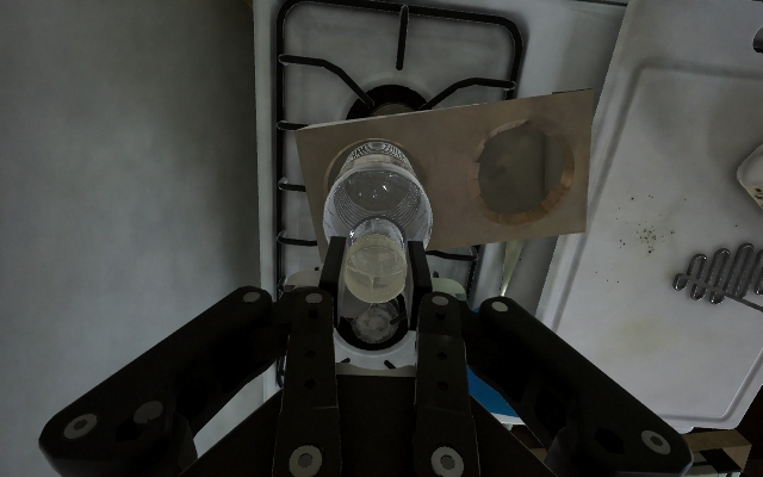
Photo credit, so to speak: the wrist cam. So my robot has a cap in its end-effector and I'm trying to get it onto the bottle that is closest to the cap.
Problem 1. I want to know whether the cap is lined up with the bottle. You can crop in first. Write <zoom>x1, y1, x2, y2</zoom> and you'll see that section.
<zoom>300, 210, 420, 330</zoom>
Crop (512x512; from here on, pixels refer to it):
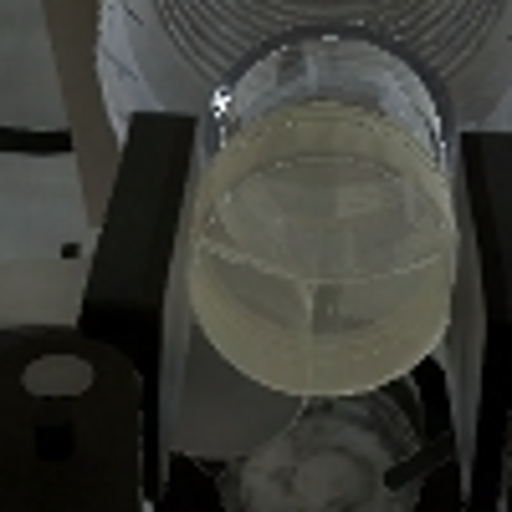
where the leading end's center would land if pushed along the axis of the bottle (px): (323,212)
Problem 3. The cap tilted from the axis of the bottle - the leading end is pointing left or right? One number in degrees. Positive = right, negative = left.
-0.6
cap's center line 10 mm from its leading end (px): (324,266)
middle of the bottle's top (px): (331,179)
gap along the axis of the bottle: 3.8 mm
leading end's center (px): (323,227)
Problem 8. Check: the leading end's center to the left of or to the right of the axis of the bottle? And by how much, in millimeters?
0.7 mm left
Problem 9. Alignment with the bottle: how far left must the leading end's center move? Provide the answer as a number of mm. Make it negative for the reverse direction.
-0.7
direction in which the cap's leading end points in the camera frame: [-0.02, -0.32, 0.95]
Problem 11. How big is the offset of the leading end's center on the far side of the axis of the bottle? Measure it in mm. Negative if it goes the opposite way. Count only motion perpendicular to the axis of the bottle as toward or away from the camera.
+3.8
